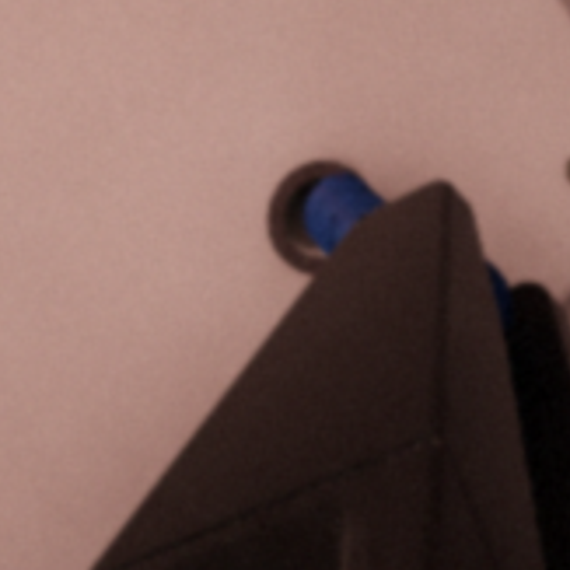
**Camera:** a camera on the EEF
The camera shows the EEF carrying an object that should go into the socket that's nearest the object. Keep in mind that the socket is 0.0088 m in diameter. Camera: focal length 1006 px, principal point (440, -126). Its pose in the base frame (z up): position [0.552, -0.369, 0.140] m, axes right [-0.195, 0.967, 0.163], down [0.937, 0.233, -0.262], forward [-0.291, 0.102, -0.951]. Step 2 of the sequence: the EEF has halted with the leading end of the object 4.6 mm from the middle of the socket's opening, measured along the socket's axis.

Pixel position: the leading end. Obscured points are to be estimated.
(336, 207)

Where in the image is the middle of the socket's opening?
(322, 217)

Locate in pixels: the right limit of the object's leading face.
(369, 202)

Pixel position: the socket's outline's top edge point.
(323, 177)

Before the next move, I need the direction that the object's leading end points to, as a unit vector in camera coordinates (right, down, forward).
[-0.46, -0.10, 0.88]

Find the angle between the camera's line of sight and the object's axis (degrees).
32 deg

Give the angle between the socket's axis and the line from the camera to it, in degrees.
5 deg

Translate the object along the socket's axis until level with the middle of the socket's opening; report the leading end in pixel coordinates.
(333, 205)

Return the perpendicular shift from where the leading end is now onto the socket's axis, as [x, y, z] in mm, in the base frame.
[1.6, -1.0, 0.0]

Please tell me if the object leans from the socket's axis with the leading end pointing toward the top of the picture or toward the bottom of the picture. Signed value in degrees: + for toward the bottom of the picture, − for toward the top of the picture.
-19

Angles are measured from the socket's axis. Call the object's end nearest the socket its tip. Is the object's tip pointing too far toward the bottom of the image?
No

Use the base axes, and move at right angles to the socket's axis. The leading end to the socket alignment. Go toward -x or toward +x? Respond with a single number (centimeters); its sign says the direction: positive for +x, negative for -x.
0.16

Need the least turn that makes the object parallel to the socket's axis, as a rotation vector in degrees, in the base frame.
[23, -16, 0]

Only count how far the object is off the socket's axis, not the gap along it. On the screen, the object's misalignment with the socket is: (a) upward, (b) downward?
(a) upward

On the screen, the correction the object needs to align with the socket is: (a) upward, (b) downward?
(b) downward
